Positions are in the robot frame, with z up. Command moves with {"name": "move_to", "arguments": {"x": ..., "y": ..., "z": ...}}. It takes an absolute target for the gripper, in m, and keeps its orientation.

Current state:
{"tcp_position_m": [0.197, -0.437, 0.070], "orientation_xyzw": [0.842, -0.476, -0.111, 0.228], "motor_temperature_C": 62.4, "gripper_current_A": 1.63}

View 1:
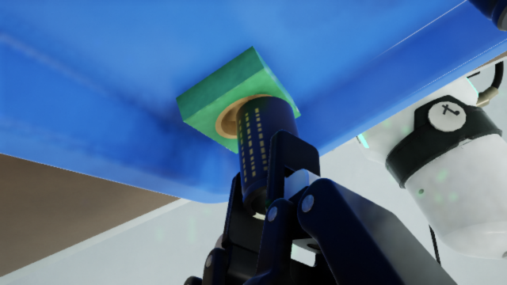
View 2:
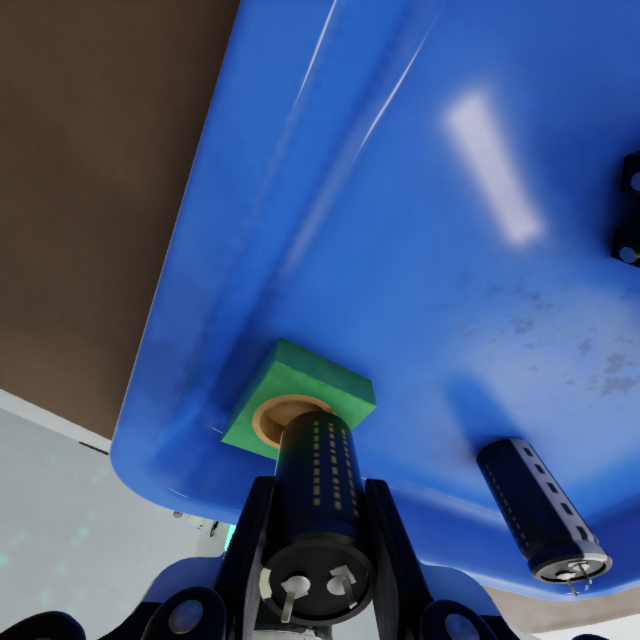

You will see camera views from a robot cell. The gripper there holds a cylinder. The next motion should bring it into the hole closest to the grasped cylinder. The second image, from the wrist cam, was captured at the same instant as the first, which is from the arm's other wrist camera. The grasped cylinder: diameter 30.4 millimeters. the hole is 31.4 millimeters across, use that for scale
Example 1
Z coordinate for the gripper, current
0.070 m

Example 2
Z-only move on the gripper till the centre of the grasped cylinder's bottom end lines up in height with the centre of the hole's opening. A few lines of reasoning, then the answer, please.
Now at [0.197, -0.437, 0.070]
Move by [0.000, 0.000, -0.007]
x: 0.197 + 0.000 = 0.197
y: -0.437 + 0.000 = -0.437
z: 0.070 - 0.007 = 0.063
Answer: {"name": "move_to", "arguments": {"x": 0.197, "y": -0.437, "z": 0.063}}

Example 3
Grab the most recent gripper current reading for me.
1.63 A
